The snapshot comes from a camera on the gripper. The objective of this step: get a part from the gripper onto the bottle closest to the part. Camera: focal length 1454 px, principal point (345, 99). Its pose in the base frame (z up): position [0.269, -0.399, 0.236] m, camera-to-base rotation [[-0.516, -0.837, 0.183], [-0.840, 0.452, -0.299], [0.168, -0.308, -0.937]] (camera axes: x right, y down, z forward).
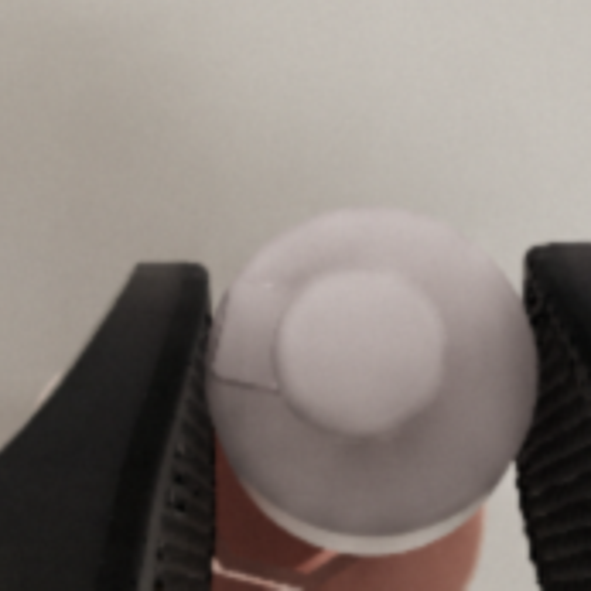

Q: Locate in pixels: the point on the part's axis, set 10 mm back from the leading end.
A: (370, 374)
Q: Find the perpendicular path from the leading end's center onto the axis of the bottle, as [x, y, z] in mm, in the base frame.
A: [-1.6, 7.4, 0.0]
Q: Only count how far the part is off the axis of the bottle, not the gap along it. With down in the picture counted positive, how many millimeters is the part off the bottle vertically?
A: -5.2 mm
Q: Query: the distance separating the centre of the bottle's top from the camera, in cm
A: 13.0 cm
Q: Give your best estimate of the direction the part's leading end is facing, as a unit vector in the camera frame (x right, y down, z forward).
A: [0.00, 0.39, 0.92]
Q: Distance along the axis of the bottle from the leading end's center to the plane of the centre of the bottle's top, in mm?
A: Can't tell exactly from nearly end-on: about 0 to 9 mm. A look from the side would settle it.
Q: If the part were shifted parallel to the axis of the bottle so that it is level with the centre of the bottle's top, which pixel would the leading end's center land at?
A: (356, 407)
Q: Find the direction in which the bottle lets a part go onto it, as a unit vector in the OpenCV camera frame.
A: [-0.17, 0.31, 0.94]
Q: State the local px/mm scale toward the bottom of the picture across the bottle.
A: 11.9
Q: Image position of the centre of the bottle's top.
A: (294, 467)
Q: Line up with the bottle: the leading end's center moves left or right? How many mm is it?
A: left, 5.5 mm
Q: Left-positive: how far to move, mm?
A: 5.5 mm
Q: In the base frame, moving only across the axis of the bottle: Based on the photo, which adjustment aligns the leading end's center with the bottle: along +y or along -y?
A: +y
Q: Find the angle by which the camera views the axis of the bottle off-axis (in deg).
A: 9°
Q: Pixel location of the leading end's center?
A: (368, 400)
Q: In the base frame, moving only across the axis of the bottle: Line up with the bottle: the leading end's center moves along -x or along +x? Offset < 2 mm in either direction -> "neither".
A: neither
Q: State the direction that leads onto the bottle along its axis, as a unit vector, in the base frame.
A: [0.00, 0.00, -1.00]
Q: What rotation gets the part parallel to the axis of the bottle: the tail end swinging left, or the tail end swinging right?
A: right
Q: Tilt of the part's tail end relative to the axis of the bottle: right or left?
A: left
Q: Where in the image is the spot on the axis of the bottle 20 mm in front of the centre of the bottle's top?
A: (330, 448)
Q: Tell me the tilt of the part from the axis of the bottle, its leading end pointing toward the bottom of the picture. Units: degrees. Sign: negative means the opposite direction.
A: 5
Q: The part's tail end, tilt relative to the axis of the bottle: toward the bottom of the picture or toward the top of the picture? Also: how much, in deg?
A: up, 5°
